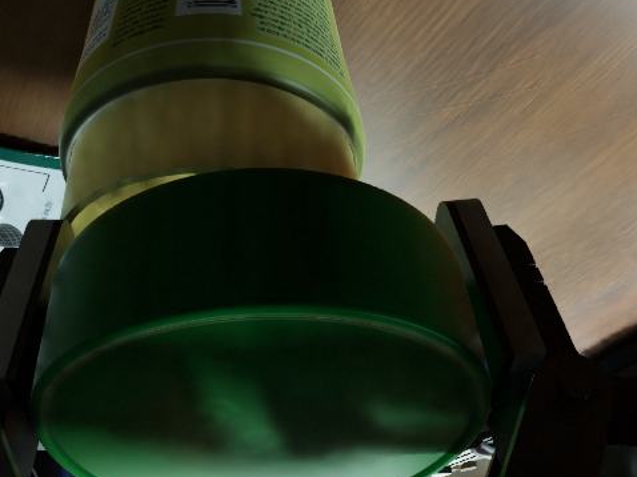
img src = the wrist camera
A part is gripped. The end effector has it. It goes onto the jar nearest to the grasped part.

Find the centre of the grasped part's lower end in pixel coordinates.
(258, 326)
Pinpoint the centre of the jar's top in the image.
(211, 262)
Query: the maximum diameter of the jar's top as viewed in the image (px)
310
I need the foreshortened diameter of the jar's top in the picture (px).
159
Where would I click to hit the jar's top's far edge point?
(216, 326)
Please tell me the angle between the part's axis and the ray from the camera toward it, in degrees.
53
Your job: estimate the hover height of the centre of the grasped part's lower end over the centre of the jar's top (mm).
19
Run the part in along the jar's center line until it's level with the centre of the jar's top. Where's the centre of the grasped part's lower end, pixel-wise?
(254, 229)
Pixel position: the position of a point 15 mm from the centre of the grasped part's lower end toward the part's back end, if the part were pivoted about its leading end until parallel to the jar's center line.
(262, 412)
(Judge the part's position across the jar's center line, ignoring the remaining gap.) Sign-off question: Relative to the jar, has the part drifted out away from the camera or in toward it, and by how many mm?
In toward the camera, 12 mm
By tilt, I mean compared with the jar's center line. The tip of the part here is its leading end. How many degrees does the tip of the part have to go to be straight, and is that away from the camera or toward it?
13°, toward the camera
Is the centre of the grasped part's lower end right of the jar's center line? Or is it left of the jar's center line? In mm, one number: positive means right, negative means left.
8
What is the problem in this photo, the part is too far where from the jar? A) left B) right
B
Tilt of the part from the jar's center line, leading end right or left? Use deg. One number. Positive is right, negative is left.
1
